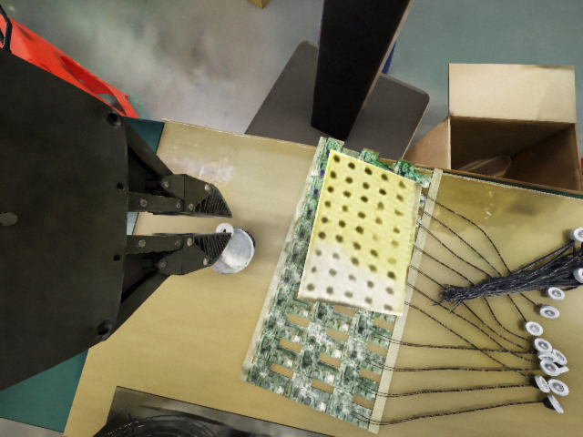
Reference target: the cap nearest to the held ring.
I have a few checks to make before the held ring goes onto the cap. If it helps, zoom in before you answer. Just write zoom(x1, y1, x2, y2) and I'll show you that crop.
zoom(130, 140, 290, 300)
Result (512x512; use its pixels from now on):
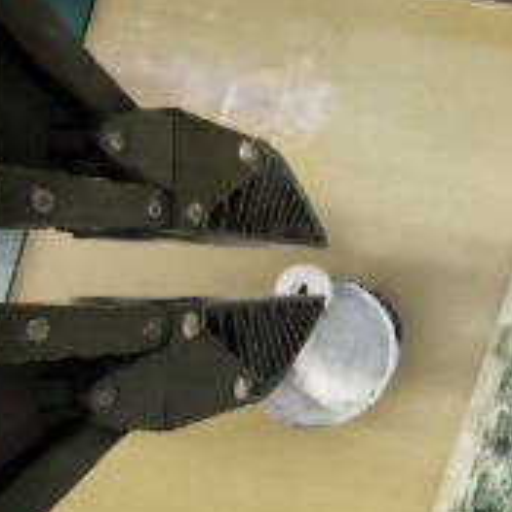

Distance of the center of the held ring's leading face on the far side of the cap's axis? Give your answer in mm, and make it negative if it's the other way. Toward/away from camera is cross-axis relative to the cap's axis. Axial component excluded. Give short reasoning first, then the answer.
Leading end at (307, 292), cap at (313, 350)
Gap along the axis ≈ 5.9 mm
Pushed straight on, it lands at (313, 294)
Its miss has a component of 8.7 px farther from the camera
Scale that way ≈ 3.23 px/mm
Offset = 8.7 / 3.23 = 2.7 mm
So: 2.7

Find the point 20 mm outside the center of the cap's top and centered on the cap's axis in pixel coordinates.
(289, 350)
